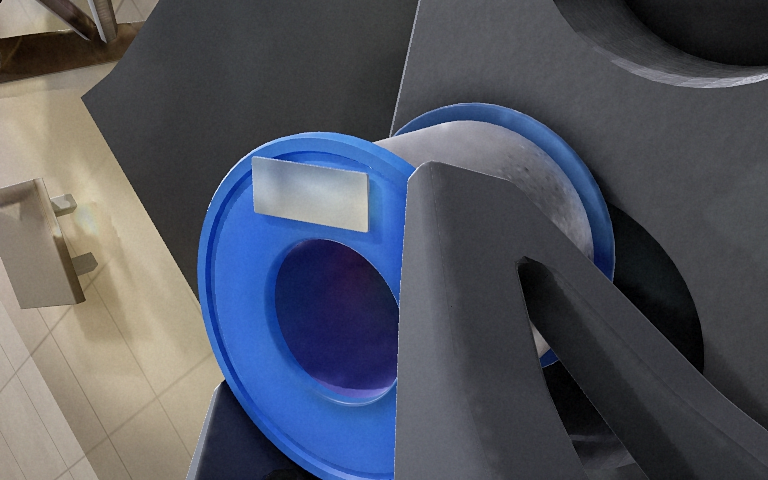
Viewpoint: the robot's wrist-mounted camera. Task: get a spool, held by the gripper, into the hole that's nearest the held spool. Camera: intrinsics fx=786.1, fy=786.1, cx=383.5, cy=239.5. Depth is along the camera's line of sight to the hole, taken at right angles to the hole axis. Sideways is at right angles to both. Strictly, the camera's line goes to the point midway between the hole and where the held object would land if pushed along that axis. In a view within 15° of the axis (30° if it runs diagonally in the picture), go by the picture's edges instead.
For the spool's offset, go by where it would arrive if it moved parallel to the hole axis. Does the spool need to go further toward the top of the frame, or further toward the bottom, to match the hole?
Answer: Further toward the bottom
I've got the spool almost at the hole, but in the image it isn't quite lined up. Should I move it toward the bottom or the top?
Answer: bottom
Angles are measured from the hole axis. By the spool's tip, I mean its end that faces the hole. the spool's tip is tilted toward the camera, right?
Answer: no
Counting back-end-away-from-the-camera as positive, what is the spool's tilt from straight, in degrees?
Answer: -4 degrees
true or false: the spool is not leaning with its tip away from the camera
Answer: false
